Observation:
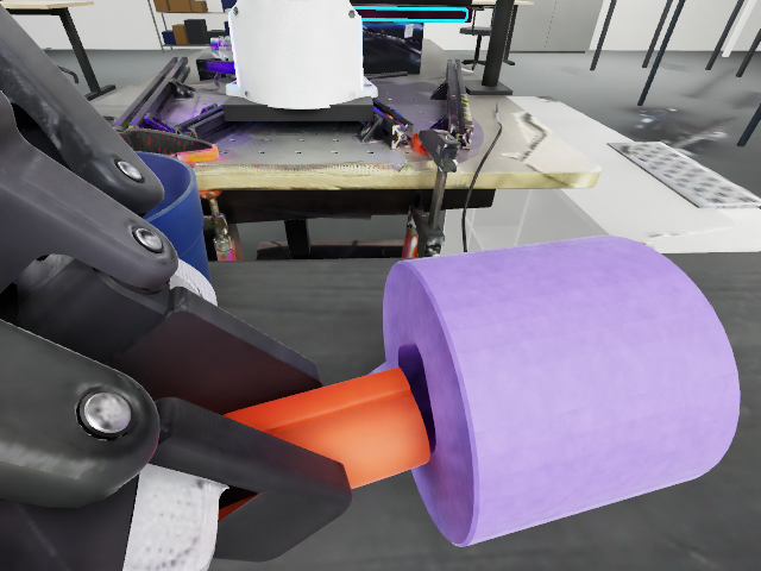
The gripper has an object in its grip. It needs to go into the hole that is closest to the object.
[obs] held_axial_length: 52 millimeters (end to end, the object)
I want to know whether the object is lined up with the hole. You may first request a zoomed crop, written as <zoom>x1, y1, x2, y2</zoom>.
<zoom>220, 210, 500, 490</zoom>
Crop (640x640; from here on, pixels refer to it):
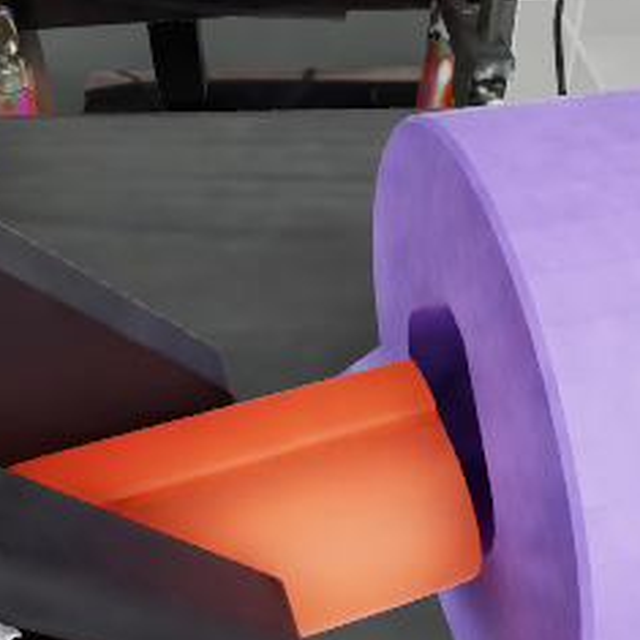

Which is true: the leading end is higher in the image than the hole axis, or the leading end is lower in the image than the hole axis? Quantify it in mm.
3.3 mm lower

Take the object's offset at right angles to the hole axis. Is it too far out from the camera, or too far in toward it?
Too far out from the camera, 3.4 mm.

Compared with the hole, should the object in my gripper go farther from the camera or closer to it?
It should go closer to the camera.

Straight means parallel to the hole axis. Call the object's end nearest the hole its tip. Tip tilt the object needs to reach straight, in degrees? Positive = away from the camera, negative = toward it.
-4°

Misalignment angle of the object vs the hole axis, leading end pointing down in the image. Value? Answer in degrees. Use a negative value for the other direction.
-4
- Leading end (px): [430, 456]
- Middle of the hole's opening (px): [445, 415]
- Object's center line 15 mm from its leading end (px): [277, 503]
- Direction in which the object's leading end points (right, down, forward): [0.94, -0.19, 0.28]
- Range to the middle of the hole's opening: 8.4 cm
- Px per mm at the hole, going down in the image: 11.2
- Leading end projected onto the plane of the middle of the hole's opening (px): [445, 453]
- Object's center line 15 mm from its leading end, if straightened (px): [273, 489]
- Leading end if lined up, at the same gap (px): [430, 418]
